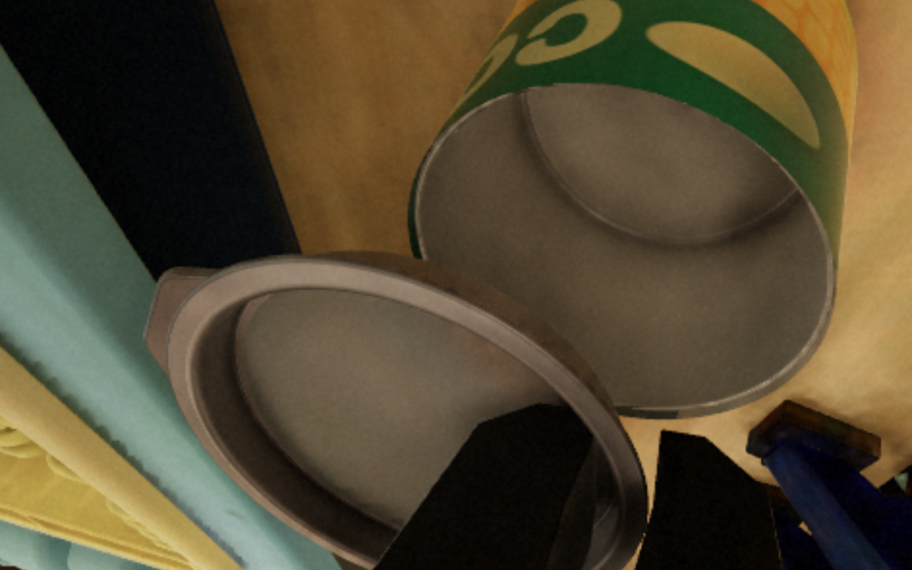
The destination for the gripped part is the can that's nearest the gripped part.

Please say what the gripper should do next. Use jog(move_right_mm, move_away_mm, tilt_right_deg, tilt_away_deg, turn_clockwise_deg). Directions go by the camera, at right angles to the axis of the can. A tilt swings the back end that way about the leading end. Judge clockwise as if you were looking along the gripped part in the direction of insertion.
jog(16.9, -8.5, 1, 10, 0)
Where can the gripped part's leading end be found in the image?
(433, 431)
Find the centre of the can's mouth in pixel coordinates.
(612, 287)
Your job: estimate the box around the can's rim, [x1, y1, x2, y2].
[420, 85, 826, 408]
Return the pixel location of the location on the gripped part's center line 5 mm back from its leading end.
(420, 457)
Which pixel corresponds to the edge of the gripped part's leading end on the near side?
(474, 275)
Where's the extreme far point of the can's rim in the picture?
(560, 388)
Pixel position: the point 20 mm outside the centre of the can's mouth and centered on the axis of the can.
(578, 389)
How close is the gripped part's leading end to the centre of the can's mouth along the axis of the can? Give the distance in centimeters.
3.02 cm
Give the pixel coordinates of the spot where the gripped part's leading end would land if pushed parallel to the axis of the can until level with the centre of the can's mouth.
(501, 280)
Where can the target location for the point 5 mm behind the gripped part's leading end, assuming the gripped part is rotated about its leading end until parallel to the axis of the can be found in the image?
(420, 460)
